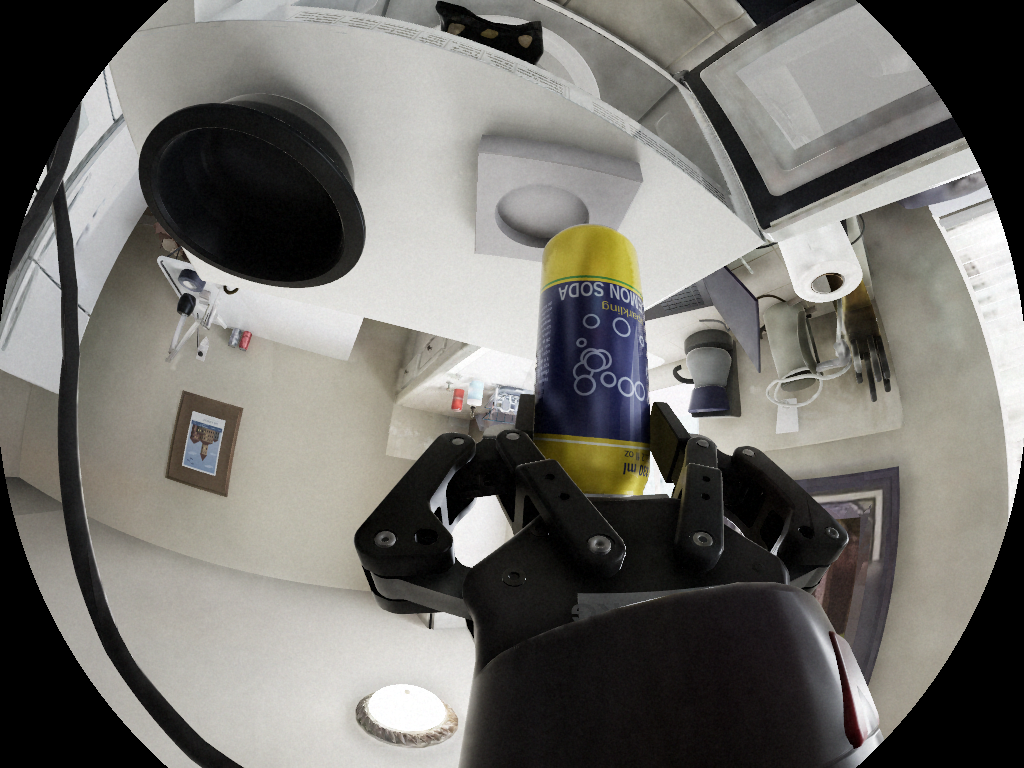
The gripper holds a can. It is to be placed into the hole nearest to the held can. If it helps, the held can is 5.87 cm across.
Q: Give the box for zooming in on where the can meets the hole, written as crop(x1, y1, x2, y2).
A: crop(340, 20, 880, 560)
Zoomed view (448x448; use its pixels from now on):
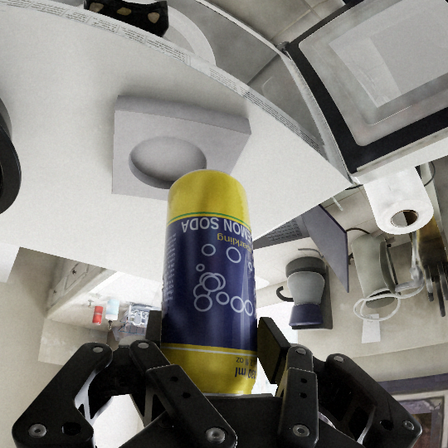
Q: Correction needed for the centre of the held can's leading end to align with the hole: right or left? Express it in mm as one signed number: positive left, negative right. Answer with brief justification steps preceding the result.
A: Leading end at (207, 191), hole at (167, 164)
Gap along the axis ≈ 27.1 mm
Pushed straight in, it lands at (206, 166)
Its miss has a component of 39.0 px right
Scale that way ≈ 1.25 px/mm
Offset = 39.0 / 1.25 = 31.2 mm
=> 31.2
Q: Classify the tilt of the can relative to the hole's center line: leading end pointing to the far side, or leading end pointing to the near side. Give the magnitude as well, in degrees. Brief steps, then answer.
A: If it were straight, the can would be seen about 50° from end-on
It's seen about 49° from end-on
Its back end leans 50 - 49 = 1° to the near side, so its leading end points to the far side
=> 1° to the far side
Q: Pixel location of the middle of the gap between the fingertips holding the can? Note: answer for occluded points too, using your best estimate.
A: (208, 326)
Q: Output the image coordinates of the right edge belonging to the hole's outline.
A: (206, 166)
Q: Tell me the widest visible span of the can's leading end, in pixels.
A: 68
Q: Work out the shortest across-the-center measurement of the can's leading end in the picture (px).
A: 44
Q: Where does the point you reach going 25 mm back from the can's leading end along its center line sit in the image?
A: (208, 218)
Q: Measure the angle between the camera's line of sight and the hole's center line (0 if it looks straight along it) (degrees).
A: 45
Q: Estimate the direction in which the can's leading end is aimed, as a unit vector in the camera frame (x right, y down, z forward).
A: [0.09, -0.94, 0.33]
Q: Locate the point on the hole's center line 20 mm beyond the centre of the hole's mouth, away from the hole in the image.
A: (166, 183)
